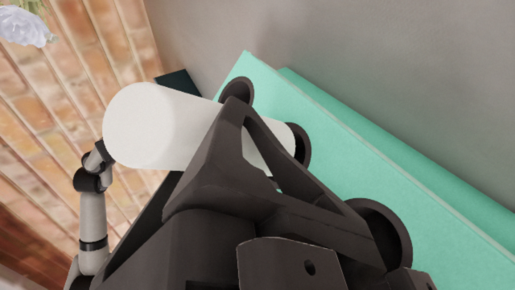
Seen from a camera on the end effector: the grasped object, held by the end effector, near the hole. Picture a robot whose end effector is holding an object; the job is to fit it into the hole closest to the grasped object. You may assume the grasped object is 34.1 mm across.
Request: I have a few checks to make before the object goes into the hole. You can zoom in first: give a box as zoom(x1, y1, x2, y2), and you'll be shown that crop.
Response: zoom(70, 0, 360, 290)
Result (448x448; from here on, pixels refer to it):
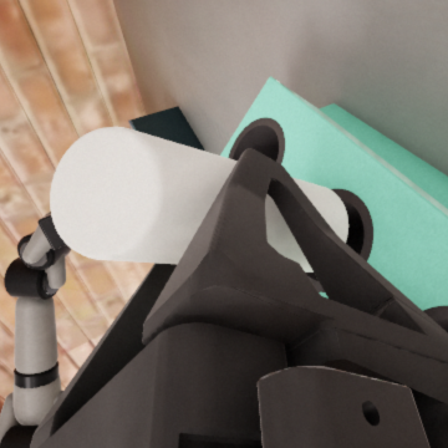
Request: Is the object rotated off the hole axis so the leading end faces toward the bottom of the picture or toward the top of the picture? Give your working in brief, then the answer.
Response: Leading end at (314,229)
50 mm back along its center line: (211,210)
If it were straight, that would be at (215,195)
The difference has a component of 16.0 px toward the bottom of the picture
At about 3.23 px/mm, that's 16.0 / 3.23 = 5.0 mm
Its back end leans asin(5.0 / 50) = 6° that way, so its leading end points toward the top of the picture
So: Up
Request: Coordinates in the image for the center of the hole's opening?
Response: (327,239)
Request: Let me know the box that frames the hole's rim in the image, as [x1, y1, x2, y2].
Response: [294, 198, 364, 281]
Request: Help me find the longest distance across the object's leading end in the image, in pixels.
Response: 86 px
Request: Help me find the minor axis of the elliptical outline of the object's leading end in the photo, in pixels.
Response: 65 px
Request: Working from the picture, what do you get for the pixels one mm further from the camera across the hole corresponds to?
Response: 1.9
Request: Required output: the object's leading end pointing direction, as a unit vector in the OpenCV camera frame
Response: [0.68, 0.12, 0.72]
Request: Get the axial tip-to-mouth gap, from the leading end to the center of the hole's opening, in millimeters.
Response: 9.0 mm
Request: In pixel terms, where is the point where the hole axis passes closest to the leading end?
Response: (313,234)
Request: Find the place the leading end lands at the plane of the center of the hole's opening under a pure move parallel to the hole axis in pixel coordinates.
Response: (328,233)
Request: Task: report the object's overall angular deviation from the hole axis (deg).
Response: 6 deg
